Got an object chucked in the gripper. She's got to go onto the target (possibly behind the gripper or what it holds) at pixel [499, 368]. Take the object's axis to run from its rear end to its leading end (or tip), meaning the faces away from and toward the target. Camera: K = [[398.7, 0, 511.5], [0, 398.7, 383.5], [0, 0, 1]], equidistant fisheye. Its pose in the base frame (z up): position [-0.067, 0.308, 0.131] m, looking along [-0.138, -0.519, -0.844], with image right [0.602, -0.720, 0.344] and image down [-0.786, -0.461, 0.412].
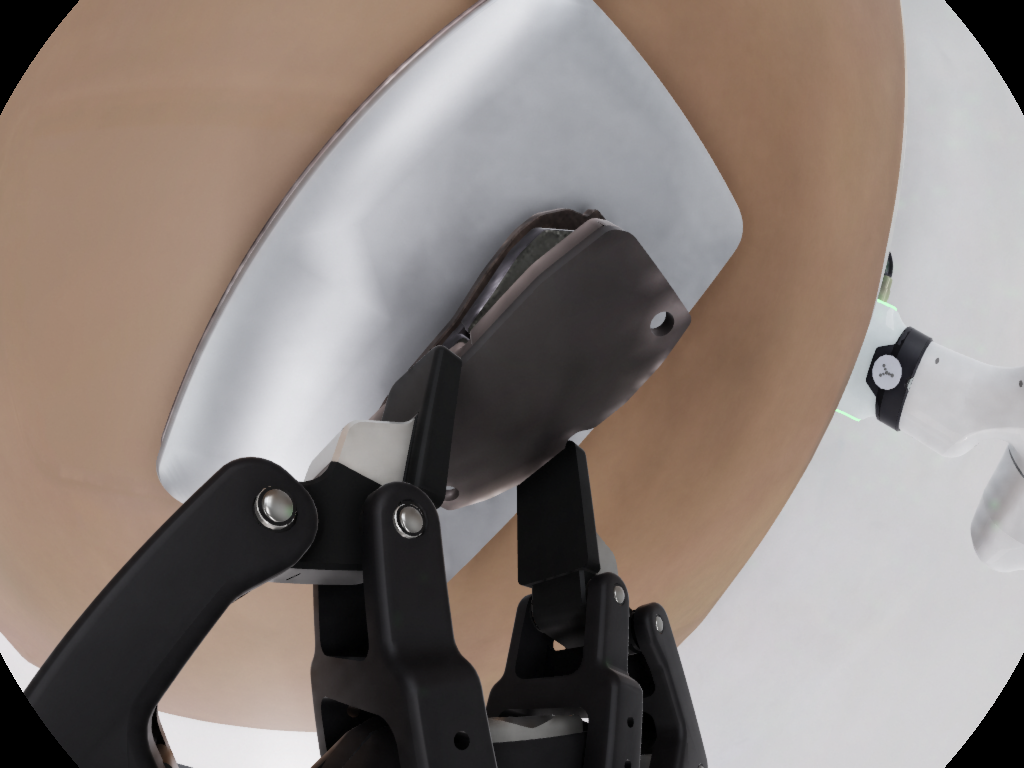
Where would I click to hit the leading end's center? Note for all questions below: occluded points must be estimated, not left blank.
(497,356)
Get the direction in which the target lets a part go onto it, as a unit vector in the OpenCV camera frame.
[-0.34, -0.41, 0.84]
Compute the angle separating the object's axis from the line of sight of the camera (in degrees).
31°
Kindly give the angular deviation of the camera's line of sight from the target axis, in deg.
30°
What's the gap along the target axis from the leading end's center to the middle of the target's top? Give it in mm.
11.5 mm
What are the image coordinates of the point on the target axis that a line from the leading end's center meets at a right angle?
(512,384)
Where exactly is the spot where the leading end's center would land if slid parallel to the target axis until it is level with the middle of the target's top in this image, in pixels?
(485,342)
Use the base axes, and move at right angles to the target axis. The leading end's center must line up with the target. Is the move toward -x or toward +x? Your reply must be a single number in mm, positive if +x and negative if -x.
-4.3
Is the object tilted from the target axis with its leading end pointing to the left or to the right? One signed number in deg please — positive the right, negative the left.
11
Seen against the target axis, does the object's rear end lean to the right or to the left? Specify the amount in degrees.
Left, 11°
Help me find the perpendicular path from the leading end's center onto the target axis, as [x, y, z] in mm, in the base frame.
[-4.3, -8.9, 0.0]
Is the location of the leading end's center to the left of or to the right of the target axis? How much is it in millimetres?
Left, 4.1 mm
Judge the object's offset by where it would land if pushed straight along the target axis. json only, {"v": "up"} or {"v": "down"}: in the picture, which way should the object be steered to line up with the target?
{"v": "down"}
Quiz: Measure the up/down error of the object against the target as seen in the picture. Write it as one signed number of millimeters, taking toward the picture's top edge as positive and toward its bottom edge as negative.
+9.0 mm
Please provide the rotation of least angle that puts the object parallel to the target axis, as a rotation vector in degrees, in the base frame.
[4, 13, 0]
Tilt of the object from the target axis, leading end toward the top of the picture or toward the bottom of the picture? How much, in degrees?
Up, 8°
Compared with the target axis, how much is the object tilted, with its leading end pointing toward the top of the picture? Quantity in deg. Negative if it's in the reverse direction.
8
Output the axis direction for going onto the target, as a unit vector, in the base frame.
[0.00, 0.00, -1.00]
